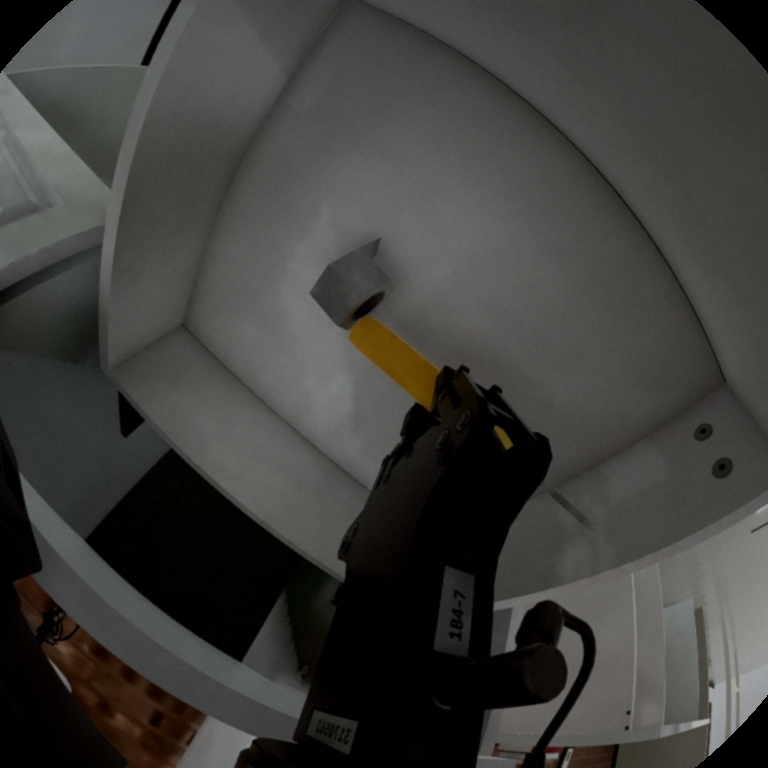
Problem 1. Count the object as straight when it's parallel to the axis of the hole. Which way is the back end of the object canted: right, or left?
It's canted right.
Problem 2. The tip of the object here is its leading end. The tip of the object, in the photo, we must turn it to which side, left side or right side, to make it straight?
right
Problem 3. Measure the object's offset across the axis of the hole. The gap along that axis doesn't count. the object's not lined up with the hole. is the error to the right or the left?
to the left
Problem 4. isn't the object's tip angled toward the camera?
no
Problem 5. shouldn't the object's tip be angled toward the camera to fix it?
yes
